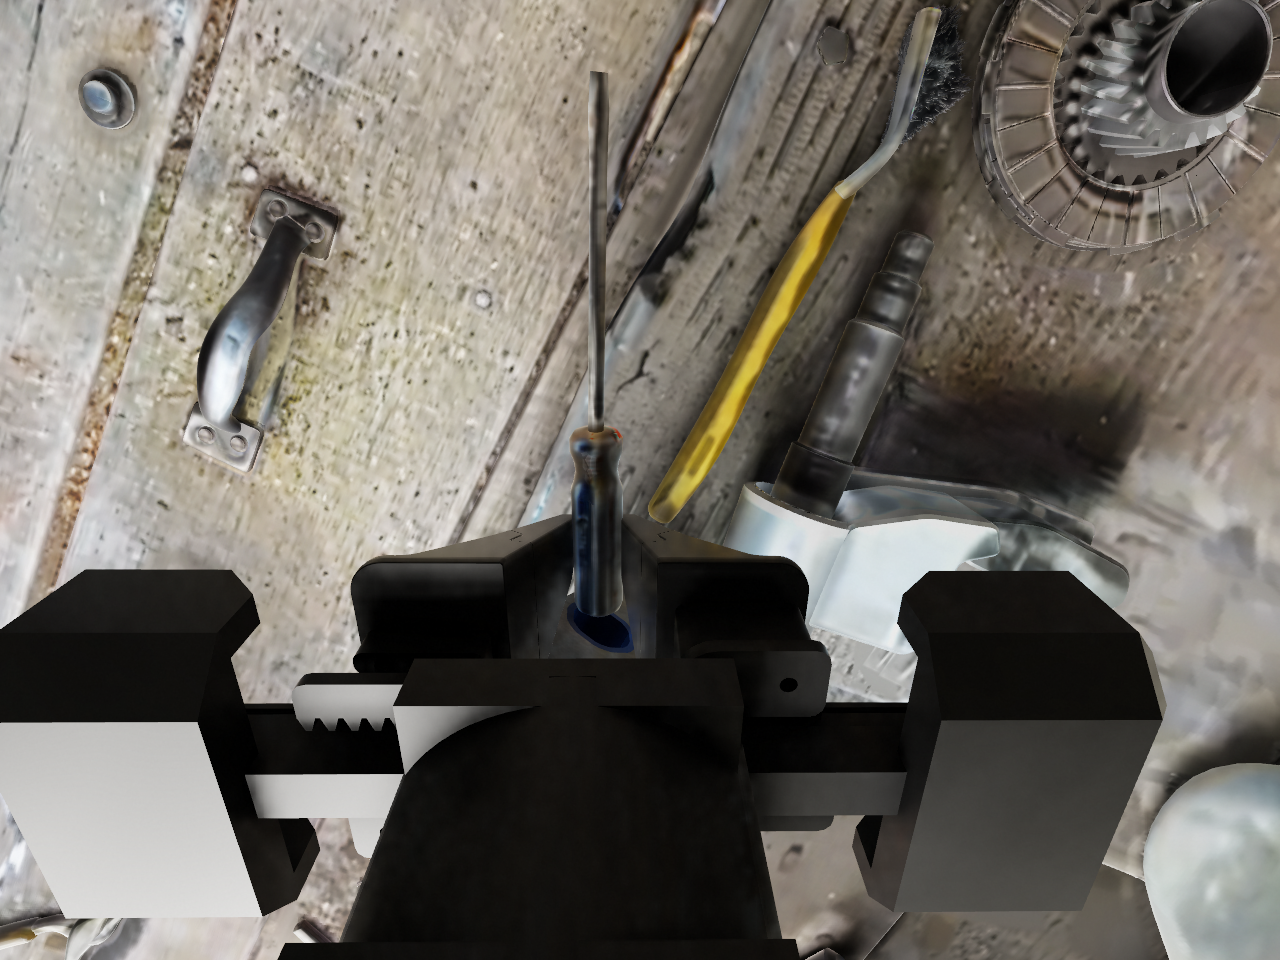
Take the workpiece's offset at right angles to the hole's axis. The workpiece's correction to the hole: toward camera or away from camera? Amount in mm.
Away from camera, 1 mm.
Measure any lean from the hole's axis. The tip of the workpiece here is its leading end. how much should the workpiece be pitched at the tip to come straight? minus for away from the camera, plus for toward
+11°
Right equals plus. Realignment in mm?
3 mm
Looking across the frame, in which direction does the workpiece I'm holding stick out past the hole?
To the left.
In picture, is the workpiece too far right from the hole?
No
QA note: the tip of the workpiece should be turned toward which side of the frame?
Left
